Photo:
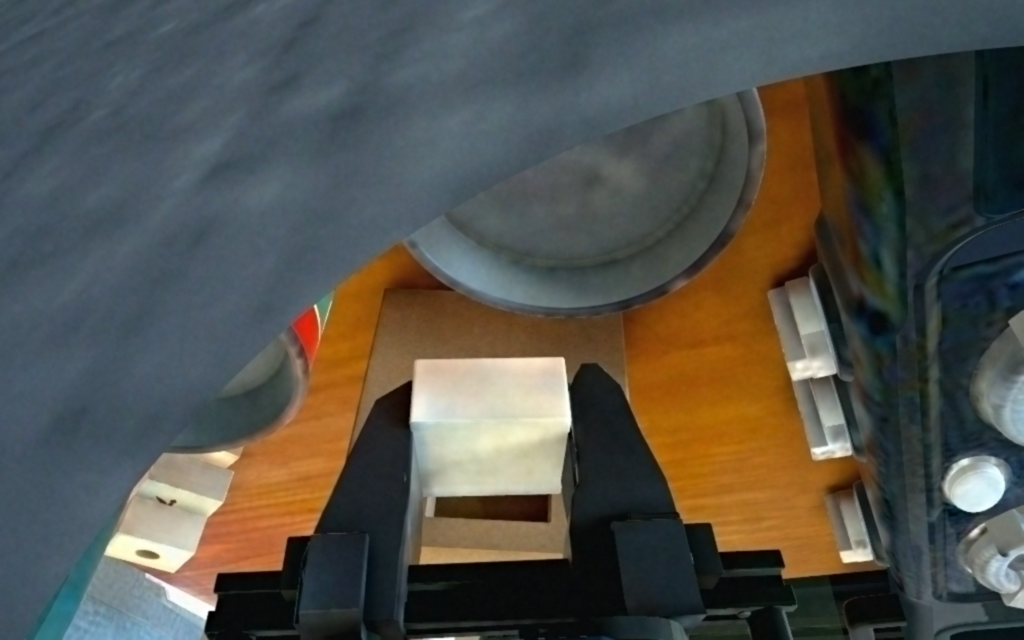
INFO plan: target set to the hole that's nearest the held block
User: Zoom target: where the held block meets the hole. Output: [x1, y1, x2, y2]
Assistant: [370, 320, 650, 600]
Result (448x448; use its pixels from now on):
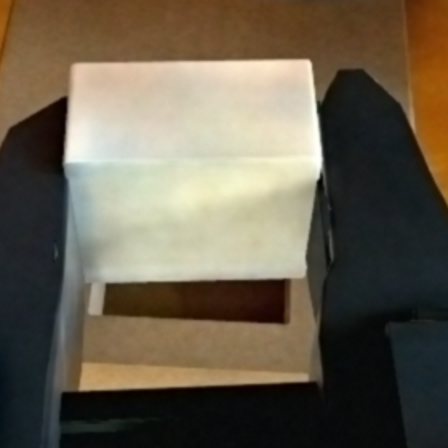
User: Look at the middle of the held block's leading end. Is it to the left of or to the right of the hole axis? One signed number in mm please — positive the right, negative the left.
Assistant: +0.2
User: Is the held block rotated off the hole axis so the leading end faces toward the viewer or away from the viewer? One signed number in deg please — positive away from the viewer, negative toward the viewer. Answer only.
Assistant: -1
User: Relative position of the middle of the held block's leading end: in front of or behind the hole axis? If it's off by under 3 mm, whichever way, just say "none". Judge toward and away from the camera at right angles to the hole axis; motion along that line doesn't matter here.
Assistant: in front
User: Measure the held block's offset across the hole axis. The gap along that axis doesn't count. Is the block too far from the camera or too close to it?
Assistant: Too close to the camera, by 5.6 mm.
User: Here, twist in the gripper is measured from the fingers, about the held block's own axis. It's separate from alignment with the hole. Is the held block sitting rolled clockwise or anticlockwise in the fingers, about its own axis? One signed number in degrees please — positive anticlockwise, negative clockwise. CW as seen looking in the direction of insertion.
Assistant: -1
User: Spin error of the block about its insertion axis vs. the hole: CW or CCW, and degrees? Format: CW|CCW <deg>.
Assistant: CCW 5
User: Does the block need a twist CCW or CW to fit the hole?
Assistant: It needs a 5° twist CW.
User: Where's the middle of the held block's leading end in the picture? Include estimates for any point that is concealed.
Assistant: (193, 232)
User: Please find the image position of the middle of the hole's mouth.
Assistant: (192, 271)
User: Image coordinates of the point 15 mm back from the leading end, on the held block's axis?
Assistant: (192, 173)
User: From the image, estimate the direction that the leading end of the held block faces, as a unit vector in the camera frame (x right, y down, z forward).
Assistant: [-0.02, 0.67, 0.74]
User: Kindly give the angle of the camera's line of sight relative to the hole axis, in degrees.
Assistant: 27
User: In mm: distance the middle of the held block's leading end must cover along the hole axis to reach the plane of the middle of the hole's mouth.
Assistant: 22.5 mm
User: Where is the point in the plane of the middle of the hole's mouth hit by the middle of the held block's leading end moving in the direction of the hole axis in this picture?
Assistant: (194, 304)
